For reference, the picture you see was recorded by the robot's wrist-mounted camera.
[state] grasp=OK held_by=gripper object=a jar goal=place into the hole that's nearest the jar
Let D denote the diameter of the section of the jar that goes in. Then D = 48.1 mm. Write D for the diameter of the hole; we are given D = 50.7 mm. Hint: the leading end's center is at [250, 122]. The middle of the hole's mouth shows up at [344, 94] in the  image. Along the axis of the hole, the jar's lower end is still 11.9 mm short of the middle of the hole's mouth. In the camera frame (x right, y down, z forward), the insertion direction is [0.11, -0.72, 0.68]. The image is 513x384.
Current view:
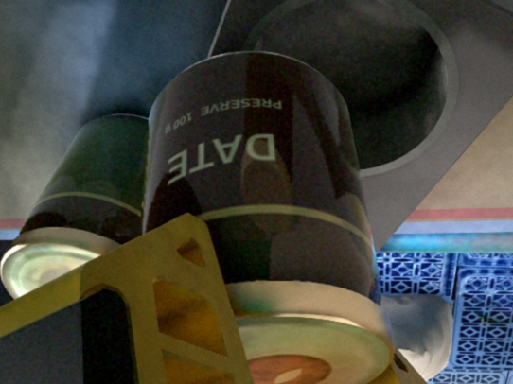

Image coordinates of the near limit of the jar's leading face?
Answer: [259, 46]
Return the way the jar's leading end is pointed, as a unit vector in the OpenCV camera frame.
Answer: [-0.08, -0.82, 0.56]
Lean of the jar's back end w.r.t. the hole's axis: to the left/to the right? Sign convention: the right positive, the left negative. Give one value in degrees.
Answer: 12
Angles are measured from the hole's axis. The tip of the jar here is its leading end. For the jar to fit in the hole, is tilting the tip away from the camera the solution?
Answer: Yes
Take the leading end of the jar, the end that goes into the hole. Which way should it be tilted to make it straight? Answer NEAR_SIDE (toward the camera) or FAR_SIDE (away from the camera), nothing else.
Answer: FAR_SIDE
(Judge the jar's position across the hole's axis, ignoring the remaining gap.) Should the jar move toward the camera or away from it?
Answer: toward
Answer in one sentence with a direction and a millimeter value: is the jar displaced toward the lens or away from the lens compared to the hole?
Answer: It is displaced 5 mm away from the lens.
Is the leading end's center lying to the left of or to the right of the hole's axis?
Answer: Left
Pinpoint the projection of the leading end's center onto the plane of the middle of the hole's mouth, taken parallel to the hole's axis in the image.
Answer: [257, 95]
